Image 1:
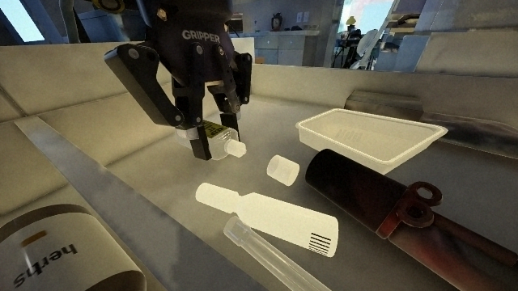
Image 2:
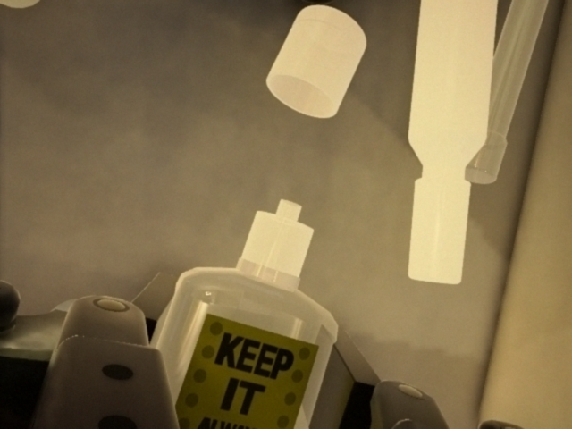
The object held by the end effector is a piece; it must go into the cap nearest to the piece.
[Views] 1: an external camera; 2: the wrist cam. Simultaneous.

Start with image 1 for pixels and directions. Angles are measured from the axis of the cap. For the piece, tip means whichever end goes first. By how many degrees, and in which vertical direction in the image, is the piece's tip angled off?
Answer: 5° up
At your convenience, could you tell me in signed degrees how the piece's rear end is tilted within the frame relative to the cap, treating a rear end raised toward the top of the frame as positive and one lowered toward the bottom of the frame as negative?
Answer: -5°
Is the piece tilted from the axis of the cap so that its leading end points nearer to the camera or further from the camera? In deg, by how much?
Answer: further, 4°
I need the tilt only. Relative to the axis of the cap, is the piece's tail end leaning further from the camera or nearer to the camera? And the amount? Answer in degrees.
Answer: nearer, 4°
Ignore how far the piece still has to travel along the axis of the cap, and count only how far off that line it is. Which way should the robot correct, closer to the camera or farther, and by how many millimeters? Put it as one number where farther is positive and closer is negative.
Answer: +12 mm
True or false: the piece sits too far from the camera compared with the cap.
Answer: False
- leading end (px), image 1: (244, 151)
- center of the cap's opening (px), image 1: (273, 165)
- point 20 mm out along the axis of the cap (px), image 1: (258, 157)
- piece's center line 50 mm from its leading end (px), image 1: (211, 139)
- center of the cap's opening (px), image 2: (301, 96)
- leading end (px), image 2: (291, 203)
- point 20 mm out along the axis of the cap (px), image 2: (273, 156)
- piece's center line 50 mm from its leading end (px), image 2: (229, 389)
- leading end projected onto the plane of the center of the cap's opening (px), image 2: (336, 103)
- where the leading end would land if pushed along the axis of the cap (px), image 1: (268, 163)
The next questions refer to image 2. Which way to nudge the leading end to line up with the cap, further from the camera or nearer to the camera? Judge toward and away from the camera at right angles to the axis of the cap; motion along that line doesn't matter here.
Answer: further
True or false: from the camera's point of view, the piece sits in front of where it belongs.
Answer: True
